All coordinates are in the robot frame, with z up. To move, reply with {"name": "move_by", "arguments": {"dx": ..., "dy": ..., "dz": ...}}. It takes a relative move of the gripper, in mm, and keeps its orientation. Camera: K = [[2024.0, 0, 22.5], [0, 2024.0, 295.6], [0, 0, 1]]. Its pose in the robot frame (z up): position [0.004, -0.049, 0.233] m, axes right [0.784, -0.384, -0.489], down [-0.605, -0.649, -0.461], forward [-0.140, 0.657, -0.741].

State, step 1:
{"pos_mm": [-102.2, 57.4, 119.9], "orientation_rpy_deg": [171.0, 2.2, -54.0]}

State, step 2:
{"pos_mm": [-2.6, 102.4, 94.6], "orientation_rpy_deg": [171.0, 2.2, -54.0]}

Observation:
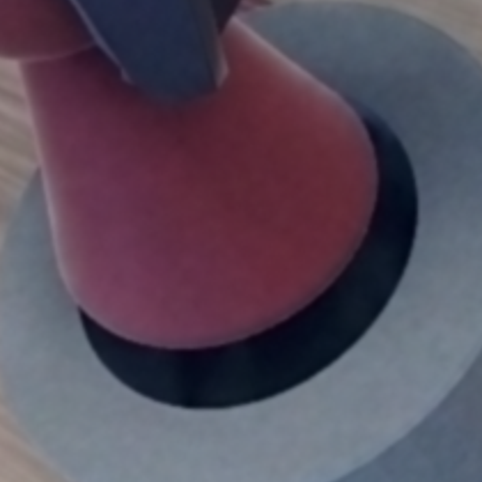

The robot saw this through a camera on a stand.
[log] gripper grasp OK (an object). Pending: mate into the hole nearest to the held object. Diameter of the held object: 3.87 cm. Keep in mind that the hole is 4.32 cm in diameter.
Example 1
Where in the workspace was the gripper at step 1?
[-102.2, 57.4, 119.9]

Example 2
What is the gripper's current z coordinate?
94.6
